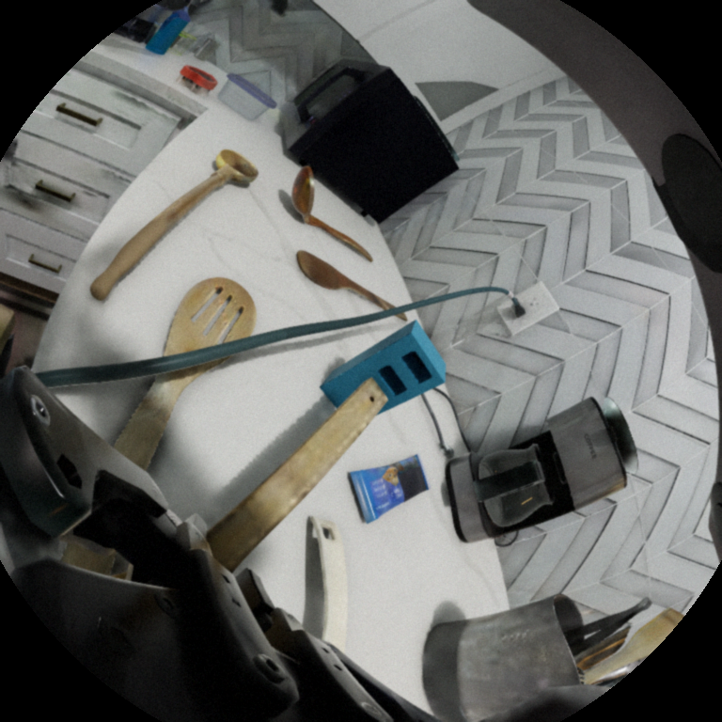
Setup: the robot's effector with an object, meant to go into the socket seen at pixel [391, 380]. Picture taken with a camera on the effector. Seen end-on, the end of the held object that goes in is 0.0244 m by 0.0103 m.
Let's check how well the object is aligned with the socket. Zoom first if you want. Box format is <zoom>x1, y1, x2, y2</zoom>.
<zoom>300, 330, 440, 470</zoom>
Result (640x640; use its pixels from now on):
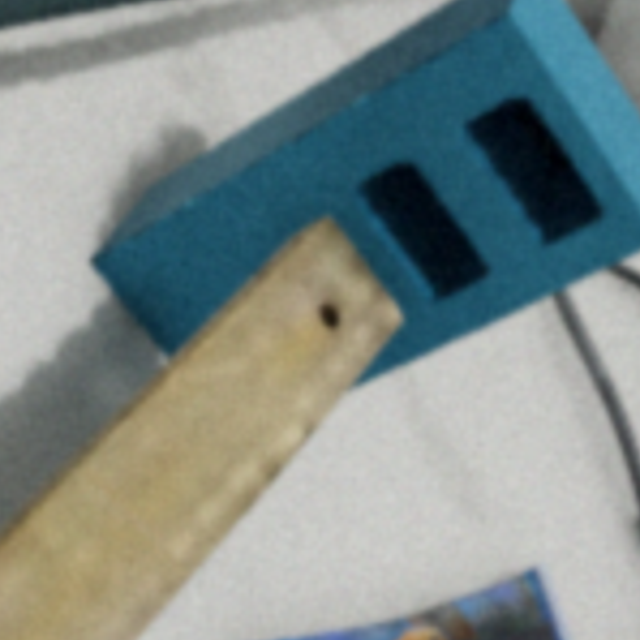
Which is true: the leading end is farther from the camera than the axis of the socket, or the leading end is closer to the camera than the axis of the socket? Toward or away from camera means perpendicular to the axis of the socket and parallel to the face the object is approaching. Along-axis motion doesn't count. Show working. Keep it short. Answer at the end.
Leading end at [351, 274], socket at [420, 232]
Gap along the axis ≈ 14.7 mm
Pushed straight in, it lands at [369, 235]
Its miss has a component of 22.7 px farther from the camera
Scale that way ≈ 4.42 px/mm
Offset = 22.7 / 4.42 = 5.1 mm
=> farther
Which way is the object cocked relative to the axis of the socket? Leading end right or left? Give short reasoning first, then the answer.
Leading end at [351, 274]
50 mm back along its center line: [216, 417]
If it were straight, that would be at [273, 440]
The difference has a component of 62.0 px left
At about 6.51 px/mm, that's 62.0 / 6.51 = 9.5 mm
Its back end leans asin(9.5 / 50) = 11° that way, so its leading end points right
=> right
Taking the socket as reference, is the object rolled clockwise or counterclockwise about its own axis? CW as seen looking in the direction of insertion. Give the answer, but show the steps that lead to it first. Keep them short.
Across its leading end, its midline runs from [313, 222] to [389, 325]
Matched to the socket, that would run from [316, 220] to [385, 327]
So it's rolled about 5° counterclockwise
=> counterclockwise
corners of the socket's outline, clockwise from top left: [346, 190], [408, 155], [493, 273], [430, 304]
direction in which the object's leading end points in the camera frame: [0.46, -0.36, 0.81]
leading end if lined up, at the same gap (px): [404, 271]
